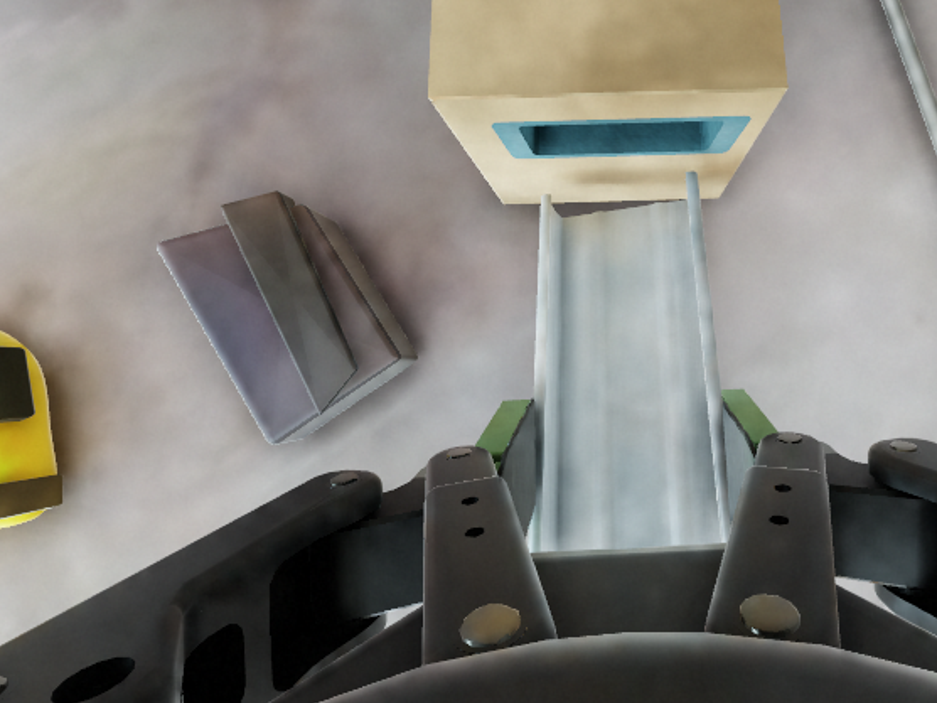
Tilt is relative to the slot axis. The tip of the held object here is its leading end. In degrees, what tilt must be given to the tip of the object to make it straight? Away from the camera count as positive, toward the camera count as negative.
-14°
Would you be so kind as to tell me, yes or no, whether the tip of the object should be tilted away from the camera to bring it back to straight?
No
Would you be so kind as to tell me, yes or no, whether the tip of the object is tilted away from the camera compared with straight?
Yes
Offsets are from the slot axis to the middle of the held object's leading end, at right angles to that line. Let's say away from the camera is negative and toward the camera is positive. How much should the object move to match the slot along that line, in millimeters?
+24 mm
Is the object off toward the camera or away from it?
away
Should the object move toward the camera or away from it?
toward
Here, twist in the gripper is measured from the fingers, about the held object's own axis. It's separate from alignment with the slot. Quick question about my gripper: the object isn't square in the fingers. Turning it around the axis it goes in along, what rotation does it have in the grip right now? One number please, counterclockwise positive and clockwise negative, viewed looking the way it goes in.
13°
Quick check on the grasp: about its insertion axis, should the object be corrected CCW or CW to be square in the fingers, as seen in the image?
CW
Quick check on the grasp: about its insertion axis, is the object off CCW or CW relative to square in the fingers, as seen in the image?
CCW
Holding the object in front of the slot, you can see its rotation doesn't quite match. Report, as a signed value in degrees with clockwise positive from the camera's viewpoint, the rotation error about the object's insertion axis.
-14 degrees
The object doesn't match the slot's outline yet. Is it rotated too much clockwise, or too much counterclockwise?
It's rotated too much counterclockwise.
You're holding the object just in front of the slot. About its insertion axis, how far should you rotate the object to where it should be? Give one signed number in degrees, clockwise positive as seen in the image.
+14°
